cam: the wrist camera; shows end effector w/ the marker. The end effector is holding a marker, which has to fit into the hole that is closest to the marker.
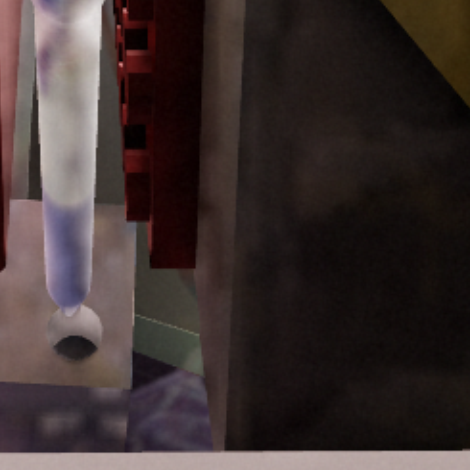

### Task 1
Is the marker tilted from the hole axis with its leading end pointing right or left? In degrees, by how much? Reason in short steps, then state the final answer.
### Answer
Leading end at (68, 311)
50 mm back along its center line: (68, 201)
If it were straight, that would be at (65, 206)
The difference has a component of 2.7 px right
At about 7.39 px/mm, that's 2.7 / 7.39 = 0.4 mm
Its back end leans asin(0.4 / 50) = 0° that way
Answer: 0°
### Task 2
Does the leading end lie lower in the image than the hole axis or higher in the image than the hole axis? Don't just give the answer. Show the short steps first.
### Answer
Leading end at (68, 311), hole at (74, 332)
Gap along the axis ≈ 30.7 mm
Pushed straight in, it lands at (70, 359)
Its miss has a component of 27.0 px down in the image
Scale that way ≈ 5.51 px/mm
Offset = 27.0 / 5.51 = 4.9 mm
Answer: Lower
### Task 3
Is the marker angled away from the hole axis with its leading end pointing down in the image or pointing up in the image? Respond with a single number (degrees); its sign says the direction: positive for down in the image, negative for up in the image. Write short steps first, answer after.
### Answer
Leading end at (68, 311)
50 mm back along its center line: (68, 201)
If it were straight, that would be at (65, 206)
The difference has a component of 5.5 px up in the image
At about 7.1 px/mm, that's 5.5 / 7.1 = 0.8 mm
Its back end leans asin(0.8 / 50) = 1° that way, so its leading end points down in the image
Answer: 1
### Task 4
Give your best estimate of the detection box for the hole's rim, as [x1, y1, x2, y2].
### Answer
[46, 304, 102, 360]
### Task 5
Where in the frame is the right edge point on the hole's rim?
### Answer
(102, 331)
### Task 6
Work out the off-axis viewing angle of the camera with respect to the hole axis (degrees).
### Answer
15
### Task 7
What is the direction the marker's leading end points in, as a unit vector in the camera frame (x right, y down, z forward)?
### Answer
[0.00, 0.54, 0.84]
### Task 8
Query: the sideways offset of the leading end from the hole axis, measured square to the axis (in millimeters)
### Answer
5.0
